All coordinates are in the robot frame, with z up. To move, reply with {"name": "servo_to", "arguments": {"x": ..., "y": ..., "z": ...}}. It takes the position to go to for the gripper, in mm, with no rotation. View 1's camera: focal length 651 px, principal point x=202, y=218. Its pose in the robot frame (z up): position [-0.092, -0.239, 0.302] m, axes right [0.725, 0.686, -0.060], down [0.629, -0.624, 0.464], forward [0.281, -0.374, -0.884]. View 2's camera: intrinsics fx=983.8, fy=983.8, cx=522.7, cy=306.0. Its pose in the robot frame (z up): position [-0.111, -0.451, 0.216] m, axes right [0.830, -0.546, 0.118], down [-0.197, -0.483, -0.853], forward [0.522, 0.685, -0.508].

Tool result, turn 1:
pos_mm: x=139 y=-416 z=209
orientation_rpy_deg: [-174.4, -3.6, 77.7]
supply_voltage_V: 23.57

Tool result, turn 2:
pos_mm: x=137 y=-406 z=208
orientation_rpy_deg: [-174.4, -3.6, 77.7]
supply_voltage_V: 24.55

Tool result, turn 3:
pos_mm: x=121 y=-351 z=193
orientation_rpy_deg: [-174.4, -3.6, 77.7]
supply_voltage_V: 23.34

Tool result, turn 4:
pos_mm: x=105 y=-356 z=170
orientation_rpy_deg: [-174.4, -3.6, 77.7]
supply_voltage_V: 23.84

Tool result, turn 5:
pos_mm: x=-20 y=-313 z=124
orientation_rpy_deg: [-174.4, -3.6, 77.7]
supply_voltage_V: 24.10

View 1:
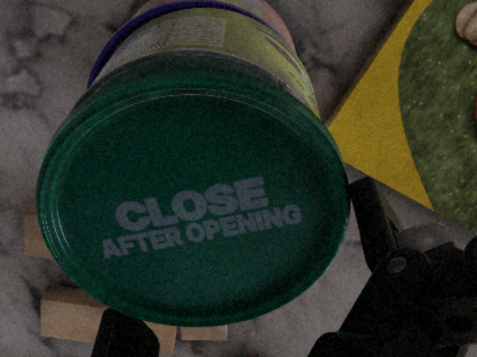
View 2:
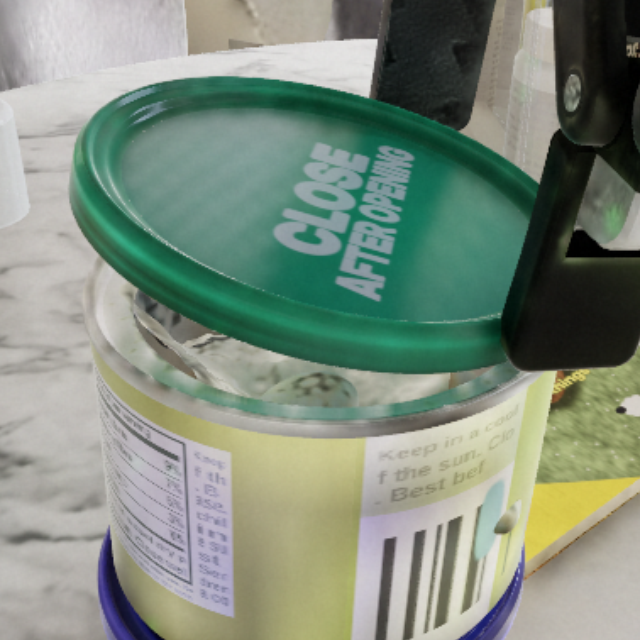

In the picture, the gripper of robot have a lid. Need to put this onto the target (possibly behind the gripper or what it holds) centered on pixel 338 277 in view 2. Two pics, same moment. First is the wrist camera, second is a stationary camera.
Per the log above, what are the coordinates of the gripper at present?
x=-20 y=-313 z=124
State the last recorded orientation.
[-174.4, -3.6, 77.7]
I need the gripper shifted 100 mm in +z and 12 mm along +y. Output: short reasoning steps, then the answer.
Now at x=-20 y=-313 z=124
Move by x=0 y=12 z=100
x: -20 + 0 = -20
y: -313 + 12 = -301
z: 124 + 100 = 224
Final answer: {"name": "servo_to", "arguments": {"x": -20, "y": -301, "z": 224}}
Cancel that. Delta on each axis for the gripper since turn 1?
x=-159 y=103 z=-85
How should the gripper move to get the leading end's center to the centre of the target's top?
{"name": "servo_to", "arguments": {"x": -21, "y": -314, "z": 113}}
